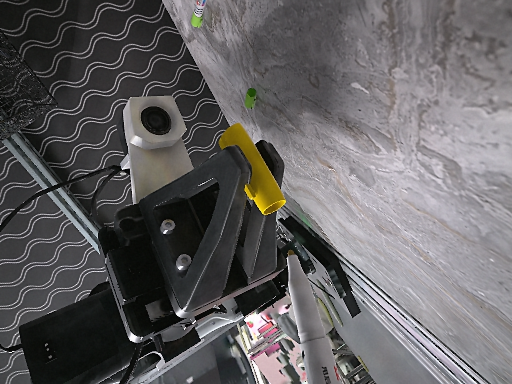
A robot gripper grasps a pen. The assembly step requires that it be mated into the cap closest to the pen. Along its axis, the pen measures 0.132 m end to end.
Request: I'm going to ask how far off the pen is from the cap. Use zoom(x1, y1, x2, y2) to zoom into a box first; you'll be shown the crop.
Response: zoom(190, 160, 380, 350)
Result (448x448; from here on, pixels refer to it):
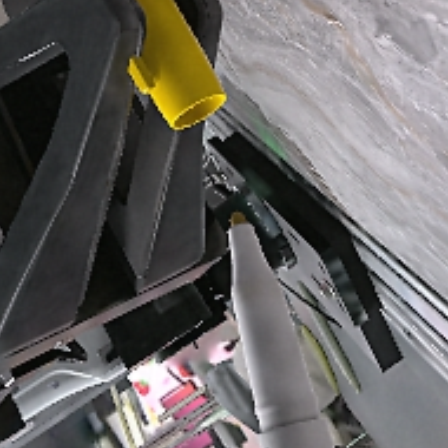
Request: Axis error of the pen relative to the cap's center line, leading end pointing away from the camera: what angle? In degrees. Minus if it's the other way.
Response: 12
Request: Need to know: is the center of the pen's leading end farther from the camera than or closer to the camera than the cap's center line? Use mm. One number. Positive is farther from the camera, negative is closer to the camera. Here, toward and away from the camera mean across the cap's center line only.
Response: 0.8
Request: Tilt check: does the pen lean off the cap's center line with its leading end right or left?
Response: right
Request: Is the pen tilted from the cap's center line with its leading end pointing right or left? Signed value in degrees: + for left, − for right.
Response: -15
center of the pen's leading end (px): (235, 211)
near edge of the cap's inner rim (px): (195, 104)
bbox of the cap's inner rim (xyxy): [174, 96, 223, 126]
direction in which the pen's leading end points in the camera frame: [-0.19, -0.84, 0.50]
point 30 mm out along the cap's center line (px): (292, 271)
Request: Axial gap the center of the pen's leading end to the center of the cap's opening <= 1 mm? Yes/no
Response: no
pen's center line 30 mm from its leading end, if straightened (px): (336, 388)
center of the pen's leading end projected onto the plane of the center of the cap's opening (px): (184, 121)
